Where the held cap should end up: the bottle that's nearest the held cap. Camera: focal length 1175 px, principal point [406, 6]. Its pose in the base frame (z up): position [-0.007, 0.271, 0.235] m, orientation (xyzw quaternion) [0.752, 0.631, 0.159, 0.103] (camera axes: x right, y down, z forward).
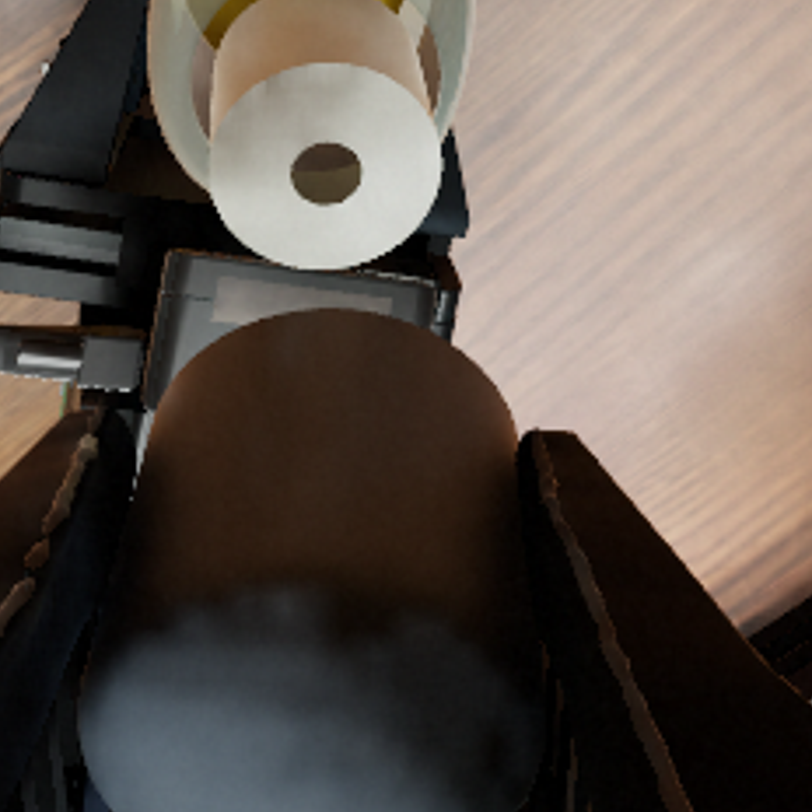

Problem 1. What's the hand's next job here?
Swing the held cap's rear end 6° right, pivoting on its leading end. Shift the held cap 1.6 mm right and 9.0 mm towards the camera. Then push it straight on.
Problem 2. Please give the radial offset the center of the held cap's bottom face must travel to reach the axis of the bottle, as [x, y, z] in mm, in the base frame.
[-8.7, 2.5, 0.0]
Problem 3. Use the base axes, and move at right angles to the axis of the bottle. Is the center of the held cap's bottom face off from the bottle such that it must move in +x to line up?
No
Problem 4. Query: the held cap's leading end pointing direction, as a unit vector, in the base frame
[0.02, 0.11, -0.99]
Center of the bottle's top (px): [326, 174]
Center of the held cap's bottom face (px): [334, 465]
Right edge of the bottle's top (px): [444, 162]
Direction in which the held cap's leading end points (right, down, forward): [0.00, -0.36, 0.93]
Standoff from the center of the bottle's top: 35.1 mm
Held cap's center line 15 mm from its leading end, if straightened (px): [345, 609]
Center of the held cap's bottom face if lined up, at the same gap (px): [346, 378]
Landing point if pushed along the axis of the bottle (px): [318, 244]
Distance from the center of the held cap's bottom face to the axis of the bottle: 9.1 mm
